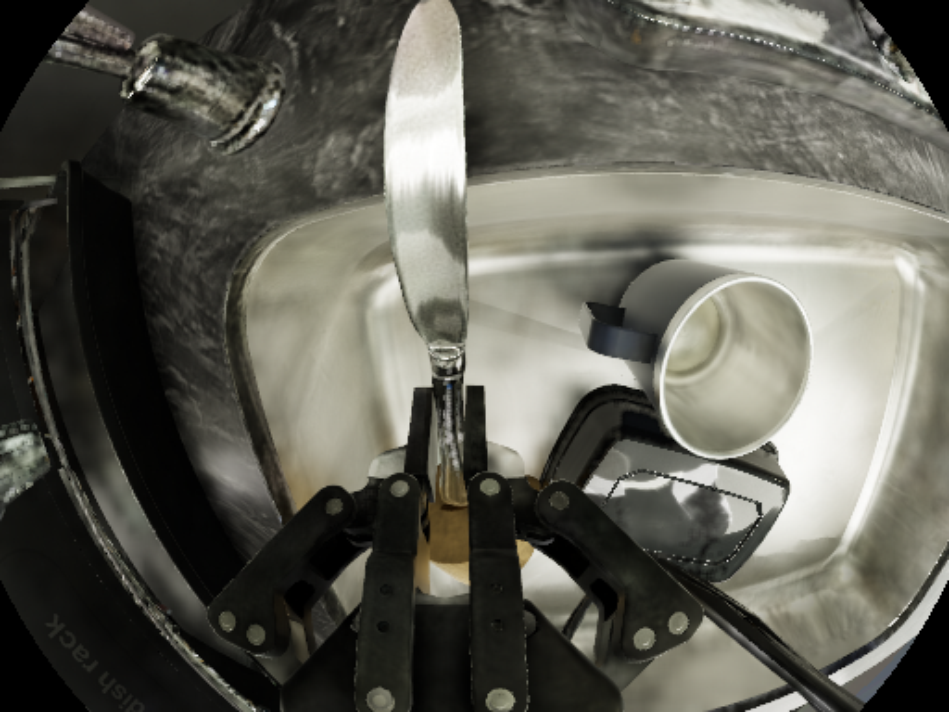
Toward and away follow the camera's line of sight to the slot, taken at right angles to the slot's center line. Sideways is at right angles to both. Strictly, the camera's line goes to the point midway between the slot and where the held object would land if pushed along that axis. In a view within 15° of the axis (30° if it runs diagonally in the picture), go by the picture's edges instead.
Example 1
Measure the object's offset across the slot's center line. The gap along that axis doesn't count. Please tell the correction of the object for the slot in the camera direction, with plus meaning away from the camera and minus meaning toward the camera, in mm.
+2.9 mm
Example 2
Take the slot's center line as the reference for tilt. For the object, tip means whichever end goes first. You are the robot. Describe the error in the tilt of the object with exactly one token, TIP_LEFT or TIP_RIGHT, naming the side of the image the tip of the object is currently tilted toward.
TIP_LEFT
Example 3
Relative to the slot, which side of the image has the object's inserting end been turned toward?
Left
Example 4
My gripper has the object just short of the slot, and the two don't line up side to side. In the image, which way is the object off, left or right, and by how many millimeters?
Right, 1.8 mm
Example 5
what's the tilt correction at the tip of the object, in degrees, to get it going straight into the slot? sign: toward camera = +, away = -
+16°
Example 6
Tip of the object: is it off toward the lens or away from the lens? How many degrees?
Away from the lens, 16°
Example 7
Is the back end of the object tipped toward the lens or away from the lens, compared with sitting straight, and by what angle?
Toward the lens, 16°
